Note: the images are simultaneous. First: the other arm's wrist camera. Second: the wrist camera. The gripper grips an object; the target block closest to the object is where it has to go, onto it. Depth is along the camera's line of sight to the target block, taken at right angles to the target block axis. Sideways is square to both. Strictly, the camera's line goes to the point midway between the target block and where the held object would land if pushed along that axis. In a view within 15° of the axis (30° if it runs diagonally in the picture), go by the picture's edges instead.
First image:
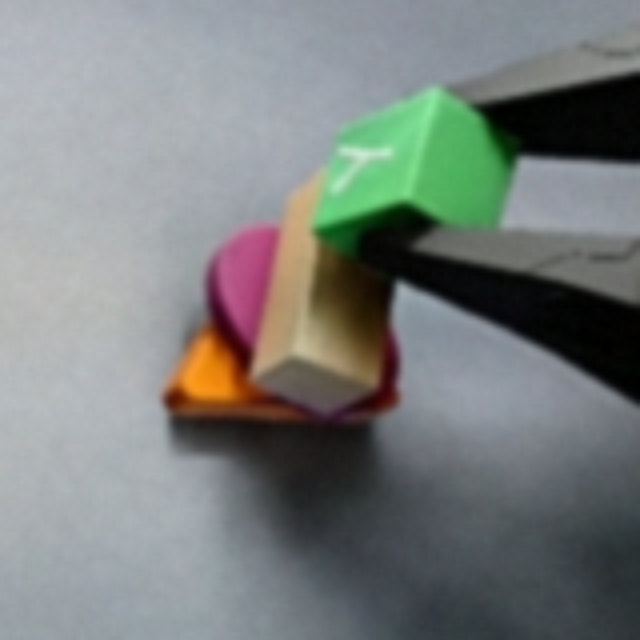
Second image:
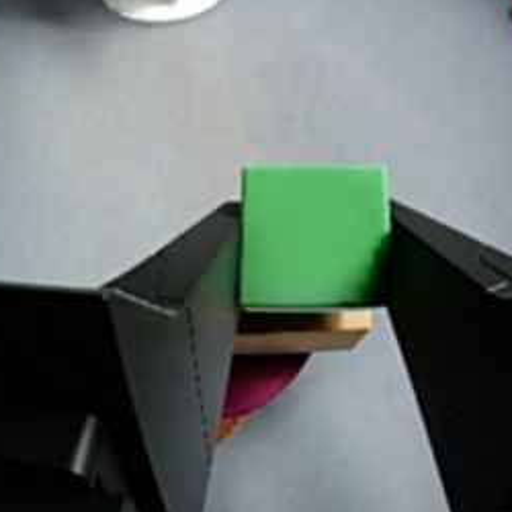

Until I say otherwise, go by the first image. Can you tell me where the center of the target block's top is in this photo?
(357, 271)

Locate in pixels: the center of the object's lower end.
(364, 206)

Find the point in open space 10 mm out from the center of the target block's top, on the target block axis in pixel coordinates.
(383, 254)

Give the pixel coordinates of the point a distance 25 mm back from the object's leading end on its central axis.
(461, 172)

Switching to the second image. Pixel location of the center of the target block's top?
(255, 292)

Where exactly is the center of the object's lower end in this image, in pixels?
(306, 254)

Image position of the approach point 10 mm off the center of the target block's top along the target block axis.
(257, 276)

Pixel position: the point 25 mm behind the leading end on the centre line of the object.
(315, 235)

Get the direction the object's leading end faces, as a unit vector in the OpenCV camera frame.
[0.02, 0.36, 0.93]

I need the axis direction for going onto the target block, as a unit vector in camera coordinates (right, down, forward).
[-0.07, 0.62, 0.78]

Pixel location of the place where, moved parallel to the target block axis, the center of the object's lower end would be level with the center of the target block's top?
(302, 269)

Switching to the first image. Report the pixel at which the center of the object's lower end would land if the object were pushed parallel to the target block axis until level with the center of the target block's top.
(341, 223)

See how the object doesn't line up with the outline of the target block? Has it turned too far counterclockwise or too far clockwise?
clockwise

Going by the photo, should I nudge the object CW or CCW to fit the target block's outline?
Nudge it 2° CCW.

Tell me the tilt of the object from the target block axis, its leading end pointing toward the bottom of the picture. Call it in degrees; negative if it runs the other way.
-17

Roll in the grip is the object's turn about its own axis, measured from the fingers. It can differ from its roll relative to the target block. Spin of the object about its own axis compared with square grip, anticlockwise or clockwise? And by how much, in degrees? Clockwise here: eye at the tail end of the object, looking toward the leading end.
clockwise, 2°

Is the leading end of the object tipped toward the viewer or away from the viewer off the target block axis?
toward

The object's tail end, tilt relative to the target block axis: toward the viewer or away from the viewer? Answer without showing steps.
away
